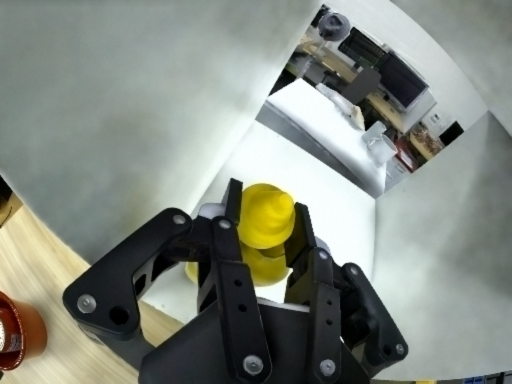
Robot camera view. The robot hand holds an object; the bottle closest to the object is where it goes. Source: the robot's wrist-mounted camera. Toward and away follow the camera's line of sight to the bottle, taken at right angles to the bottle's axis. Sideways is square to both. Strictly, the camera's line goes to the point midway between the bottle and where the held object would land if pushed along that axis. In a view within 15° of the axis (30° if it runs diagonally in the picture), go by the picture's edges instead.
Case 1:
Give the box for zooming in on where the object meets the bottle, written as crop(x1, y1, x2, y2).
crop(160, 150, 300, 290)
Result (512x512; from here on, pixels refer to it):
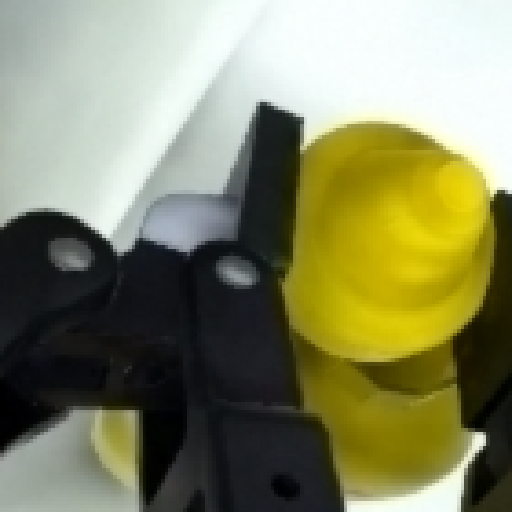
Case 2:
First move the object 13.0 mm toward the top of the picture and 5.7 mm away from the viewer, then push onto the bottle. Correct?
Not yet. That move goes the wrong way. Swing the object's tail end 6° toward the top of the picture and 9° away from the viewer, pivoting on its leading end. Shift the object 13.0 mm toward the bottom of the picture and 5.7 mm away from the viewer. Then slide it straight on.
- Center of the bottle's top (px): (407, 312)
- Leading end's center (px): (366, 249)
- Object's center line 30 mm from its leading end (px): (444, 197)
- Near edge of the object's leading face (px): (282, 317)
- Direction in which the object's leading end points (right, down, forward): [-0.34, 0.34, 0.88]
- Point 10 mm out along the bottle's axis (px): (432, 292)
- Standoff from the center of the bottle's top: 11.8 mm
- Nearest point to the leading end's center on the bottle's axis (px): (437, 288)
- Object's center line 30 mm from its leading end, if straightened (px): (451, 164)
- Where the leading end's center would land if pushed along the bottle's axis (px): (340, 275)
